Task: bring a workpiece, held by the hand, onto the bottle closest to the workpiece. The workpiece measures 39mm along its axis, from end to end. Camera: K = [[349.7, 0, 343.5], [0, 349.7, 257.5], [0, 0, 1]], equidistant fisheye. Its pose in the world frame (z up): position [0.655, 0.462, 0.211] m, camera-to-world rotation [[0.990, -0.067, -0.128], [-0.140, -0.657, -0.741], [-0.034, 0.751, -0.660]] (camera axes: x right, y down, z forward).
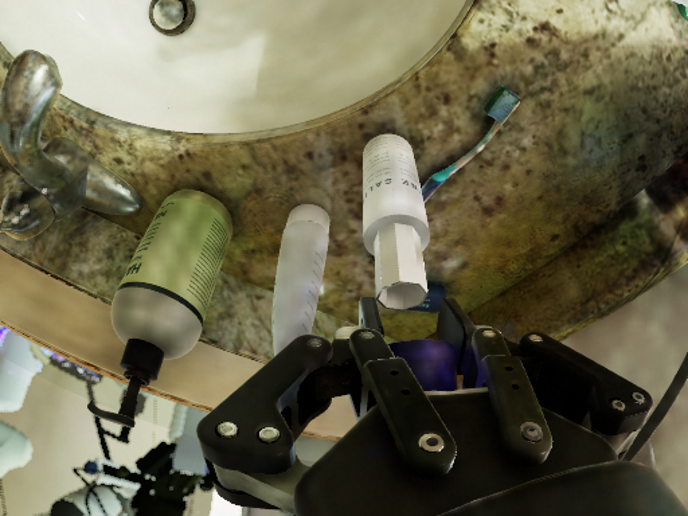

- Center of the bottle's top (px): (402, 296)
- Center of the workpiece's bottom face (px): (414, 351)
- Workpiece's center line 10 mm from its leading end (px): (415, 373)
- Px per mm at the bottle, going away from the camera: 1.3
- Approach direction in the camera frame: [0.03, -0.75, 0.66]
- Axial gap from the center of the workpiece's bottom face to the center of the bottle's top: 23.2 mm
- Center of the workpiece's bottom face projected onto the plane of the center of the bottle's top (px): (410, 307)
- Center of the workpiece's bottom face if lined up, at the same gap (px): (405, 342)
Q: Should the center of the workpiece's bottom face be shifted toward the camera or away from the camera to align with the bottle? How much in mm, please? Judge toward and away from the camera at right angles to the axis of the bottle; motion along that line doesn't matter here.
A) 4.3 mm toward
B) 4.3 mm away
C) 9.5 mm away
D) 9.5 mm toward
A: D
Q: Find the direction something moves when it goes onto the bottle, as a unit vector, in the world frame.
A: [0.00, 0.00, -1.00]
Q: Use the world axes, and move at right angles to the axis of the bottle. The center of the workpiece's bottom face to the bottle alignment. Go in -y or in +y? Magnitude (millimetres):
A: +y, 9.3 mm
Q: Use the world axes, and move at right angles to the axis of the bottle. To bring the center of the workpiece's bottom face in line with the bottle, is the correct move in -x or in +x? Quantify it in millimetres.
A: -x, 4.1 mm
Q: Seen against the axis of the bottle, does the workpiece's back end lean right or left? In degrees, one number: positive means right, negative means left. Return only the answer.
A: -1
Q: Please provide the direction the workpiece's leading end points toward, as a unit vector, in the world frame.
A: [0.01, 0.17, -0.99]
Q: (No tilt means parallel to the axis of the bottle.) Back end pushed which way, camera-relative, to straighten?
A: Toward the camera.
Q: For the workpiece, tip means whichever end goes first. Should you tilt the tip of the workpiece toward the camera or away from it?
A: away
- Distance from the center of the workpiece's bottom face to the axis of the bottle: 10.2 mm
